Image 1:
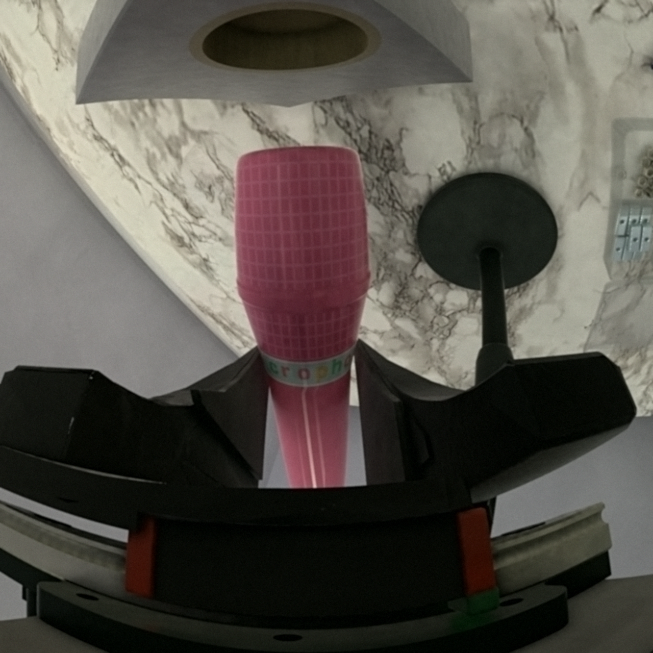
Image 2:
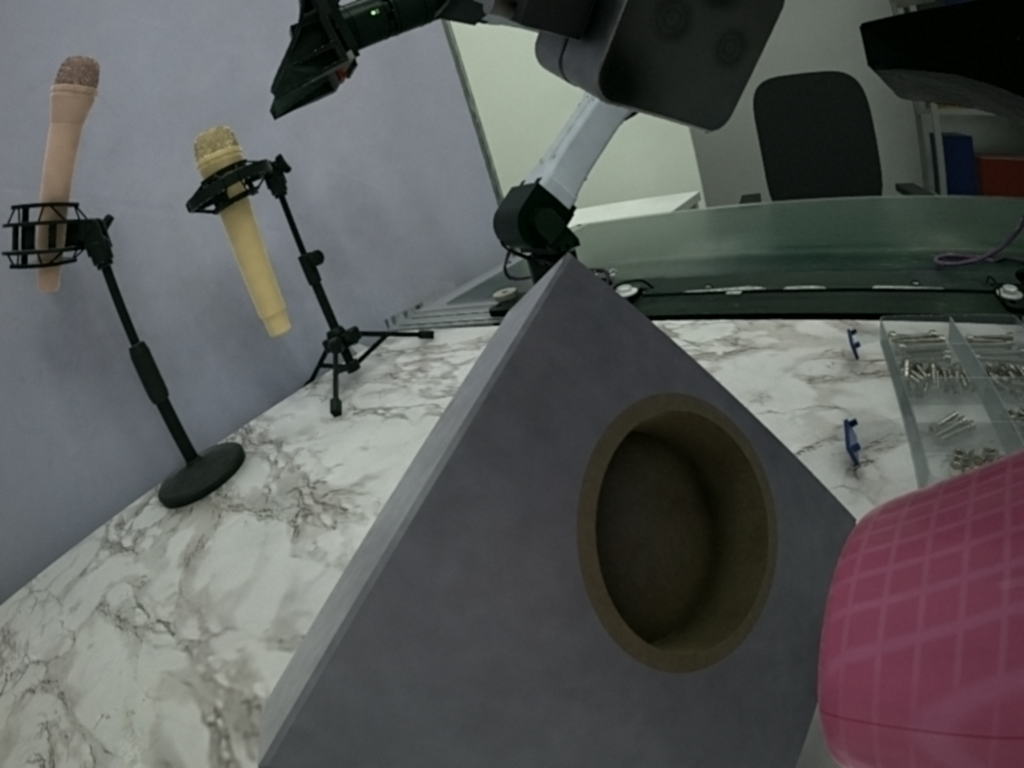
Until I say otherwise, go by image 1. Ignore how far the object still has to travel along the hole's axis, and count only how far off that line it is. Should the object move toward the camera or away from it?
toward
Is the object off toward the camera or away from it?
away
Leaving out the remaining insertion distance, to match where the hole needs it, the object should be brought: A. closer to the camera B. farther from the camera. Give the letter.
A
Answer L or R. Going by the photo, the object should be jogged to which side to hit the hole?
L
